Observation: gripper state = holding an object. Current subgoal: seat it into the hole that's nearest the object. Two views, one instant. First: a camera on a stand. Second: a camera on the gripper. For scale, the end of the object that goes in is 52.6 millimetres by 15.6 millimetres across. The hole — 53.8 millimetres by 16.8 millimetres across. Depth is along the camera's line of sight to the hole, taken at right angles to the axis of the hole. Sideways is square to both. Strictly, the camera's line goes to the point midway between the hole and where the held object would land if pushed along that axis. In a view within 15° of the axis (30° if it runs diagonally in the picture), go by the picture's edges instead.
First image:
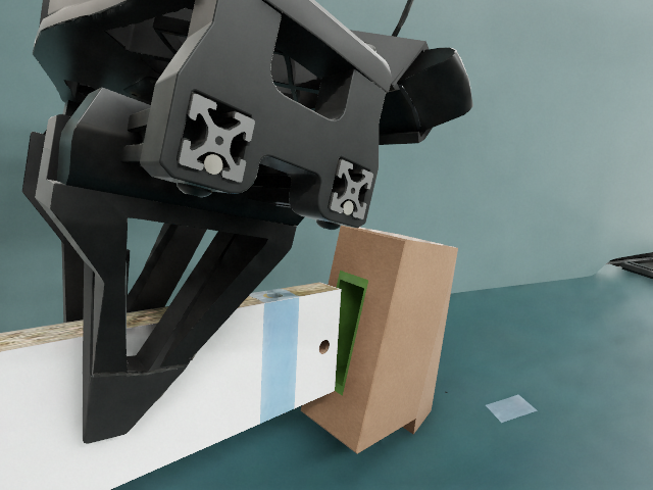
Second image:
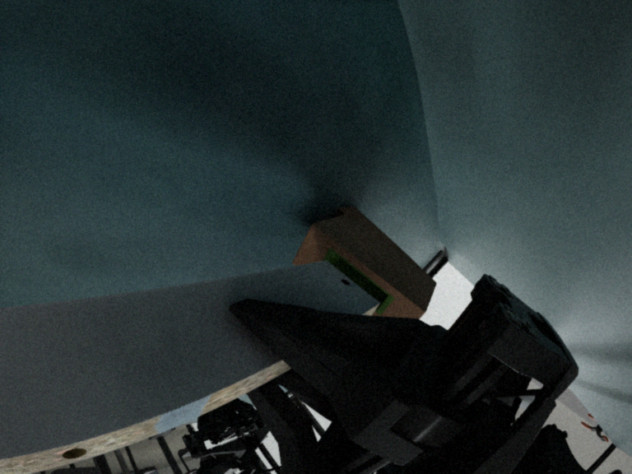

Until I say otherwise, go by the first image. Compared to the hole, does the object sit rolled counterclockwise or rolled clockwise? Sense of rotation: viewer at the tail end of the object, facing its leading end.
counterclockwise
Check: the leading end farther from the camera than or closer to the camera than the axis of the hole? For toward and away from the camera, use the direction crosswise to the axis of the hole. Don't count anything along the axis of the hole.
closer
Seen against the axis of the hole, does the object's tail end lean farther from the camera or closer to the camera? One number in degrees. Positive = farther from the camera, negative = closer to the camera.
8
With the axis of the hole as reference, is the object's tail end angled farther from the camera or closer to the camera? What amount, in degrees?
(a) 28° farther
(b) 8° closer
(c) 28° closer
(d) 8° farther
d
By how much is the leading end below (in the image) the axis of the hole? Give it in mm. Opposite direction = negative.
1
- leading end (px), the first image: x=327, y=335
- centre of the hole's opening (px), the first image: x=341, y=331
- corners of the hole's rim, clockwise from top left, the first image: x=340, y=279, x=364, y=288, x=342, y=386, x=319, y=372
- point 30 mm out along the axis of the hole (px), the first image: x=301, y=338
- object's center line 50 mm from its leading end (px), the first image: x=238, y=362
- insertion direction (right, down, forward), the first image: [0.66, 0.07, 0.75]
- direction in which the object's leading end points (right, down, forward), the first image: [0.74, -0.05, 0.67]
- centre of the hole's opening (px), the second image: x=355, y=281
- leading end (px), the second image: x=347, y=289
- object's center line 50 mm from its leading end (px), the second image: x=306, y=304
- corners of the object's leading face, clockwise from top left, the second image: x=326, y=260, x=380, y=303, x=369, y=319, x=317, y=276
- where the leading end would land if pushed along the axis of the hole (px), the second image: x=354, y=283
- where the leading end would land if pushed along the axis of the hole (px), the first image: x=343, y=333
